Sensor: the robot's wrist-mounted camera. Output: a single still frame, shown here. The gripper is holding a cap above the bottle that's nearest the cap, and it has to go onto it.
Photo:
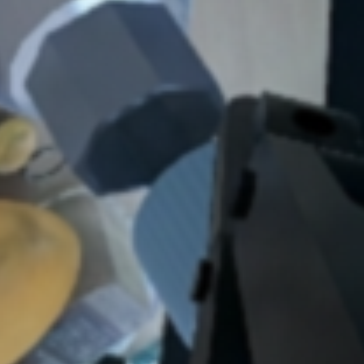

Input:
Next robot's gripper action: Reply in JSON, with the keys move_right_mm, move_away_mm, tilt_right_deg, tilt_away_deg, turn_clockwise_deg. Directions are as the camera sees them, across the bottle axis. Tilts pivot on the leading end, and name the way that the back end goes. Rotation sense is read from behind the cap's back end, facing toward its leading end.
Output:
{"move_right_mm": -3.6, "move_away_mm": -12.1, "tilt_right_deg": 0, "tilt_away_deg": 15, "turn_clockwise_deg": 0}
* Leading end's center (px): x=223, y=208
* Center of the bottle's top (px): x=155, y=141
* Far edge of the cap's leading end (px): x=252, y=256
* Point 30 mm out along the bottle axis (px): x=248, y=290
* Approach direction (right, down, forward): [-0.53, -0.78, 0.33]
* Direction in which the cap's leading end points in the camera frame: [-0.48, -0.67, 0.57]
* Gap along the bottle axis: 11.2 mm
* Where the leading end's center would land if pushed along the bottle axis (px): x=192, y=159
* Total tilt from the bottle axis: 15°
